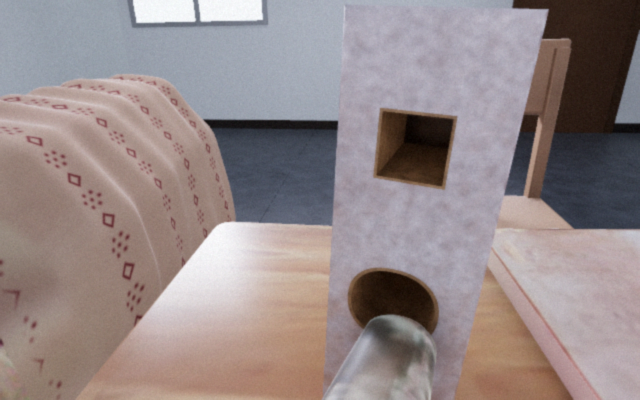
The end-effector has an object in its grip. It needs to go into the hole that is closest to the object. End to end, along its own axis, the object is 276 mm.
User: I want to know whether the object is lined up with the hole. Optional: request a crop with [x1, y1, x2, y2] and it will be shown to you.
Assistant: [330, 220, 510, 400]
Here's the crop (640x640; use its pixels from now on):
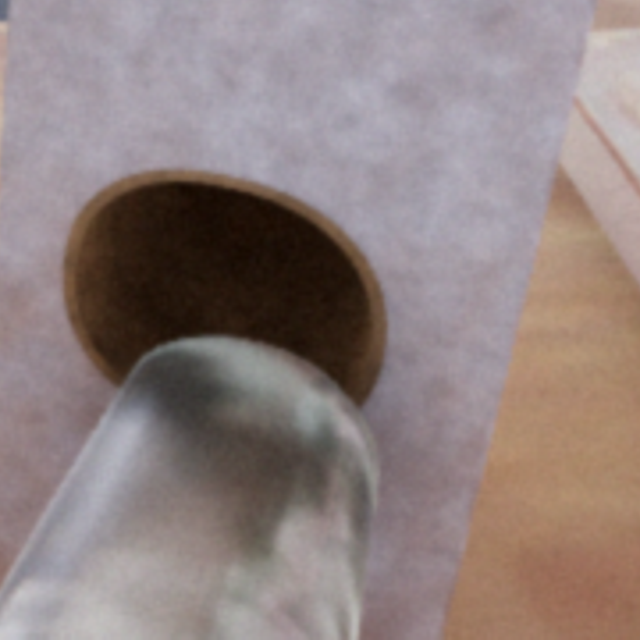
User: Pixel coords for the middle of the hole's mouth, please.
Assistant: [217, 309]
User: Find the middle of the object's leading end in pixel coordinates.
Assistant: [251, 431]
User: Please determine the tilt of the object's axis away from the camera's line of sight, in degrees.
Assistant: 41°
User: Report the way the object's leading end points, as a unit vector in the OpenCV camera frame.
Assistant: [0.40, -0.34, 0.85]
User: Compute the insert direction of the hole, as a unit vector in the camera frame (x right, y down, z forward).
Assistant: [0.38, -0.36, 0.85]
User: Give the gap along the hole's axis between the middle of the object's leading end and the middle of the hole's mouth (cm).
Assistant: 0.5 cm
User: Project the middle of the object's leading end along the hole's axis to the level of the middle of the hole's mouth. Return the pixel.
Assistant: [263, 394]
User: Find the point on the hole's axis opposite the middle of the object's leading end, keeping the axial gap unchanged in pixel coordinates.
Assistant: [204, 343]
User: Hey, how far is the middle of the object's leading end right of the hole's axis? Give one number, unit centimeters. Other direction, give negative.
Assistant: +0.6
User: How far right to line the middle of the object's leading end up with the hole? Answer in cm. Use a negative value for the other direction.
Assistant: -0.6
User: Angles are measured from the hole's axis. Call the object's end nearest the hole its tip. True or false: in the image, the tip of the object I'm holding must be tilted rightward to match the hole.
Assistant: False
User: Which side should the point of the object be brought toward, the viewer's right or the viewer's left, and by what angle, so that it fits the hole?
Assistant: The viewer's left, 2°
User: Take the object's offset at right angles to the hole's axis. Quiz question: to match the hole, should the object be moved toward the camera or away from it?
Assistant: Toward it
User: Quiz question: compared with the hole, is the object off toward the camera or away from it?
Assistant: Away from it
